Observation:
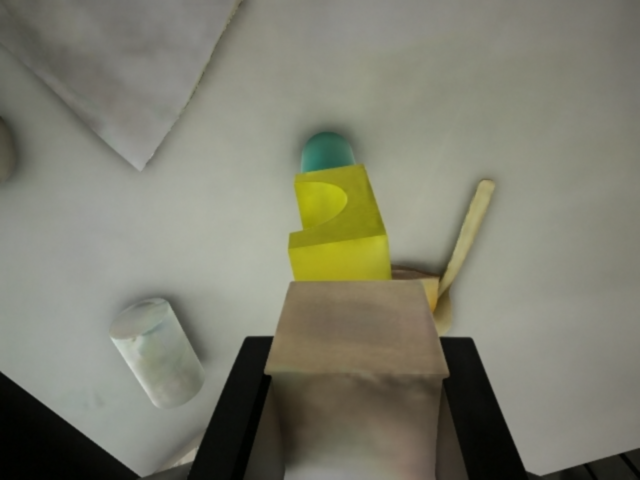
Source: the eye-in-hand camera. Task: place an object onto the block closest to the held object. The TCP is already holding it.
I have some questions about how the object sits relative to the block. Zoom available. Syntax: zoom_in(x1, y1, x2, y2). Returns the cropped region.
zoom_in(190, 90, 580, 480)
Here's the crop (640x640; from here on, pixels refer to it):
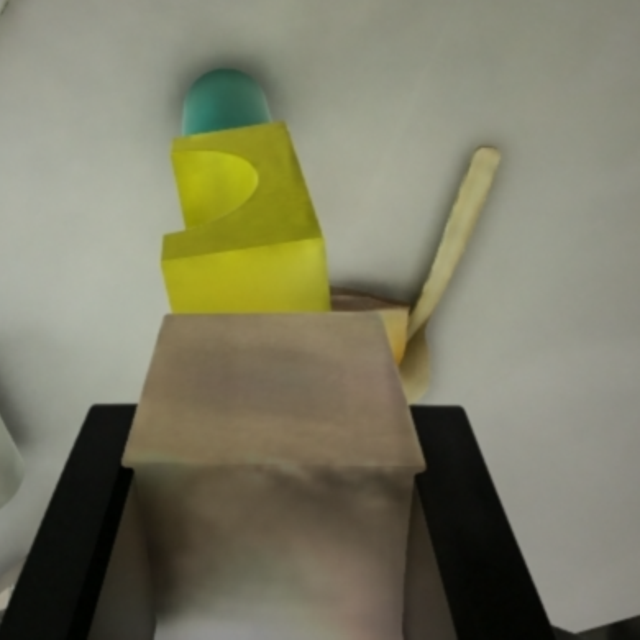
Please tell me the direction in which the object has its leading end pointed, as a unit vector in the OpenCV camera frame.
[0.08, -0.41, 0.91]
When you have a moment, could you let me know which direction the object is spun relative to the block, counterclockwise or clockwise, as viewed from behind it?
Clockwise
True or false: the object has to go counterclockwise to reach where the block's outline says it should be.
True.
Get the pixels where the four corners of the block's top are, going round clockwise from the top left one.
[158, 261], [325, 236], [336, 366], [188, 386]
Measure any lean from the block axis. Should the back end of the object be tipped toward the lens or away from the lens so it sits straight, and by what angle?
Away from the lens, 6°
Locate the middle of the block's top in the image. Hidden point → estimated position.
[252, 316]
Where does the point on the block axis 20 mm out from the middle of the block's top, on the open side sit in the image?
[260, 390]
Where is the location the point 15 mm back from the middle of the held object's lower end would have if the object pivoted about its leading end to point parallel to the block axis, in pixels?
[284, 487]
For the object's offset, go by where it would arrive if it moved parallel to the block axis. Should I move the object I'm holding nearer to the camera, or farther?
I should move it farther.
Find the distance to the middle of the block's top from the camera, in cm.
12.7 cm
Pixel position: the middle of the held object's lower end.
[273, 399]
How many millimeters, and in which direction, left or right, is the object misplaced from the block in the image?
1.6 mm, right
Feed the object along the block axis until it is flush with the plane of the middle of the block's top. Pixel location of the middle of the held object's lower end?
[256, 275]
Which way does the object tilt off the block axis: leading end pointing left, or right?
Right
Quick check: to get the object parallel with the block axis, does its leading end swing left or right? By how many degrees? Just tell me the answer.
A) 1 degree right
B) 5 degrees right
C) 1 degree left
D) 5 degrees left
D
